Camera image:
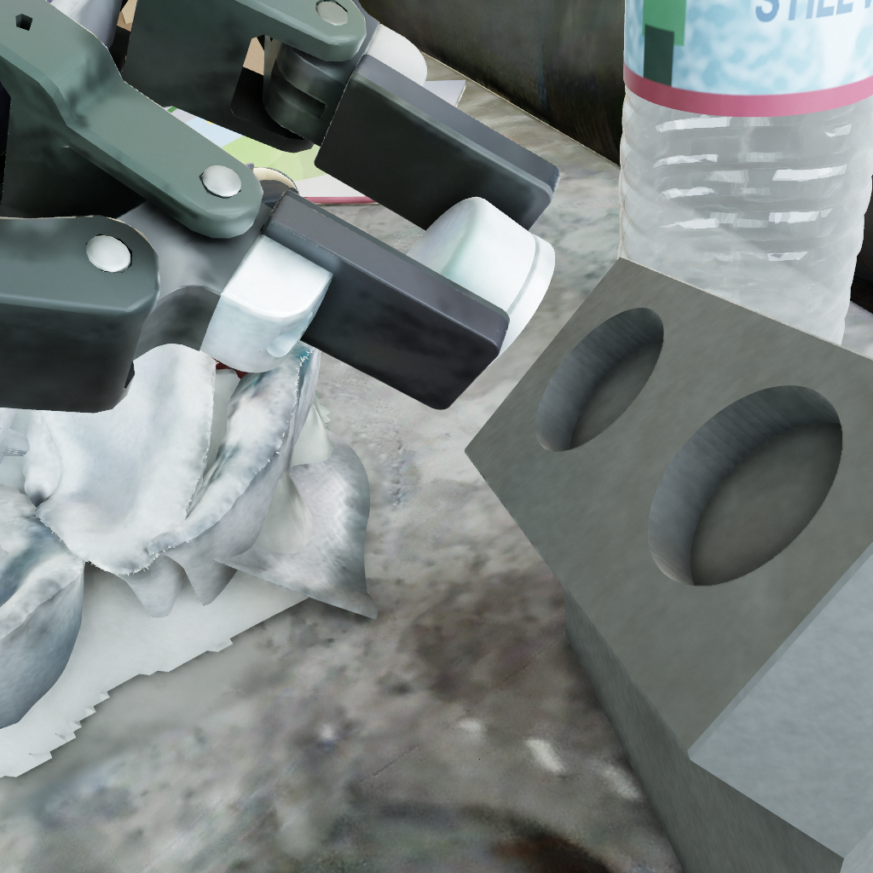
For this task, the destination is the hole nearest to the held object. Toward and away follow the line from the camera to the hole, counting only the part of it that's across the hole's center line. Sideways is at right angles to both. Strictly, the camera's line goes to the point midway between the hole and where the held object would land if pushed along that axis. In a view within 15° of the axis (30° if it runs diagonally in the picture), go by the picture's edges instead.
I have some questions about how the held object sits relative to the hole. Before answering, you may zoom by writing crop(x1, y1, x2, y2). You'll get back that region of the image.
crop(420, 210, 820, 610)
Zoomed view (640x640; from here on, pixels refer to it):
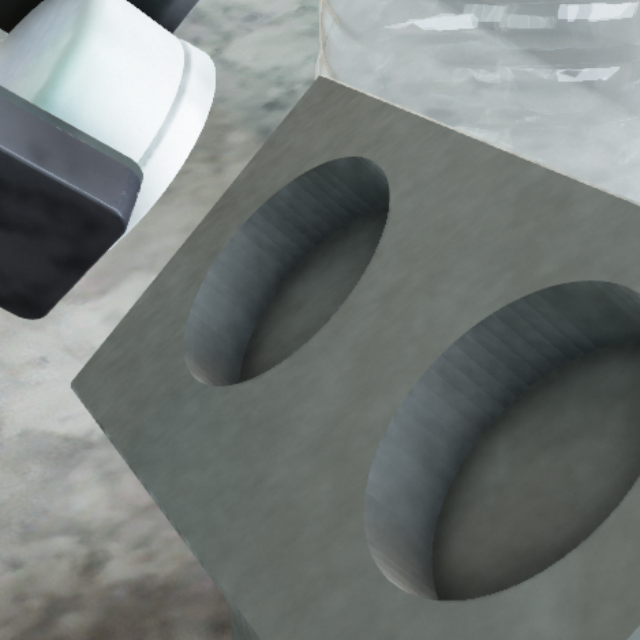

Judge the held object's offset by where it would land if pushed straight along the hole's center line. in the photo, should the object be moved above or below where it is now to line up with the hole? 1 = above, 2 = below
1

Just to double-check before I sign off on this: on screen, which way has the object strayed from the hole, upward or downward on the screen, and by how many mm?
Downward, 2.4 mm

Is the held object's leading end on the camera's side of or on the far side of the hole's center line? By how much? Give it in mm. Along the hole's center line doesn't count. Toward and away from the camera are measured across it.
2.0 mm to the far side

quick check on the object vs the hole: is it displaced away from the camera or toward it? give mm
away from the camera, 2.0 mm
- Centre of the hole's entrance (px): (281, 269)
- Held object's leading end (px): (117, 166)
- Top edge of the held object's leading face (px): (206, 54)
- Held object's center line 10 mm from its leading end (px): (45, 109)
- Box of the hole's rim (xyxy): [183, 156, 388, 385]
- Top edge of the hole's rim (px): (372, 160)
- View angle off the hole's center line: 63°
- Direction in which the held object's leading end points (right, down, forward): [0.76, 0.53, 0.38]
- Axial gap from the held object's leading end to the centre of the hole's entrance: 21.3 mm
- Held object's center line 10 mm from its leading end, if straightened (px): (45, 108)
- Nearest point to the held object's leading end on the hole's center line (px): (137, 152)
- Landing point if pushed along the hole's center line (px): (260, 281)
